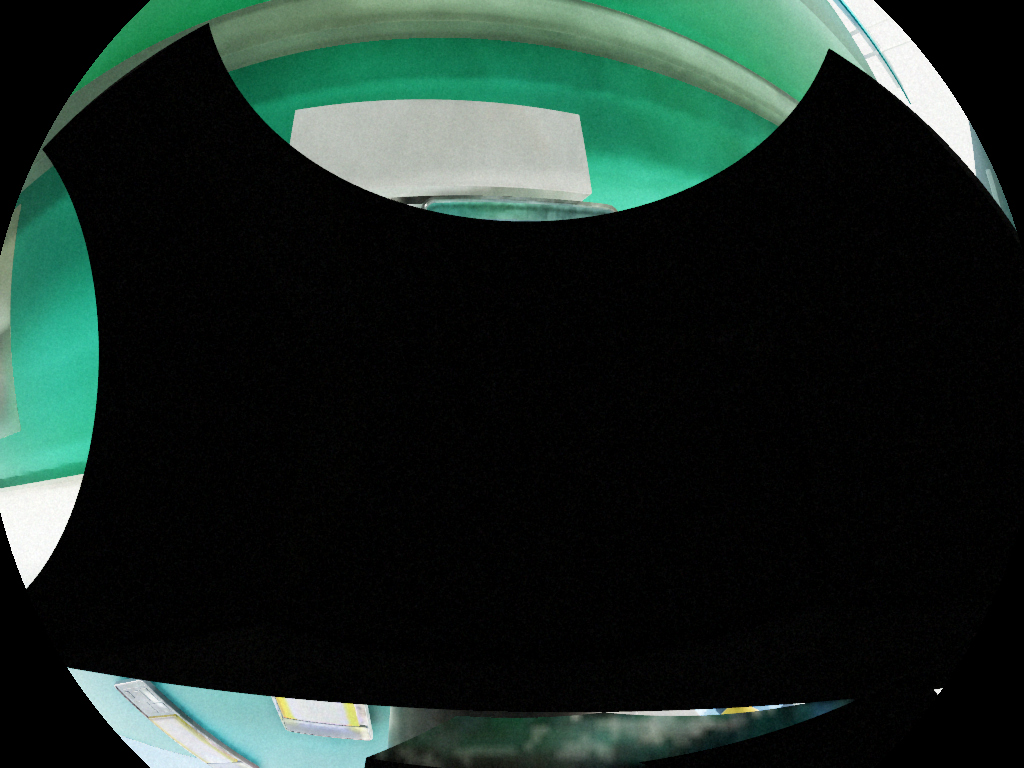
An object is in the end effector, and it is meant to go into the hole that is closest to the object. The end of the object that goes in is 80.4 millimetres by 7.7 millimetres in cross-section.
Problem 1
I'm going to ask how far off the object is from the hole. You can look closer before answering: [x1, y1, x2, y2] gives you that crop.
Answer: [300, 0, 890, 590]
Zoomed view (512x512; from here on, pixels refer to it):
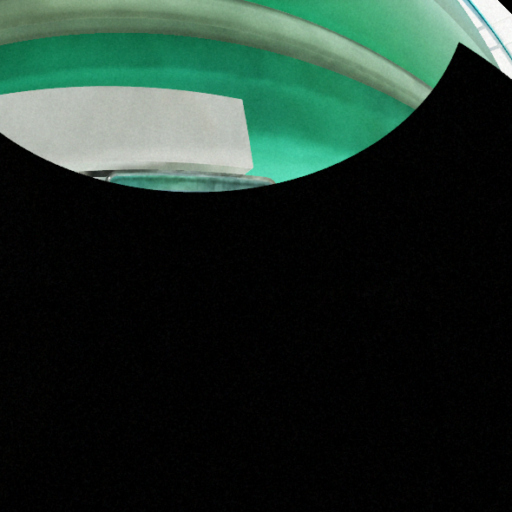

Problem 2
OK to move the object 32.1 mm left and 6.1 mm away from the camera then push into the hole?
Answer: No. Swing the object's rear end 6° right, pivoting on its leading end. Roll it 16° clockwise, as seen from its rear end. Then make that move, and push it straight in.

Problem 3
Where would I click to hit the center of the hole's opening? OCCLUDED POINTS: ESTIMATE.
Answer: (124, 173)

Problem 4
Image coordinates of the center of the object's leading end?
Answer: (192, 173)

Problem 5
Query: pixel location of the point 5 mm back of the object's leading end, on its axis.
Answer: (191, 182)

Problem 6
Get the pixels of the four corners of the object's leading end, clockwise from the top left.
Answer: (109, 170), (274, 177), (270, 182), (112, 175)

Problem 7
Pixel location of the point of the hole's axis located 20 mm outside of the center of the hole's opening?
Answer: (126, 210)

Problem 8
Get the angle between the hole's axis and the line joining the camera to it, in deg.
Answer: 66°

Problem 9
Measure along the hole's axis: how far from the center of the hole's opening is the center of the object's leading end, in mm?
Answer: 5.4 mm

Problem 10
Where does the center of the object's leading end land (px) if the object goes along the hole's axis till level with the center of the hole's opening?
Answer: (191, 163)

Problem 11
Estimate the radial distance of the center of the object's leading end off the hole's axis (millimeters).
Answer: 32.7 mm
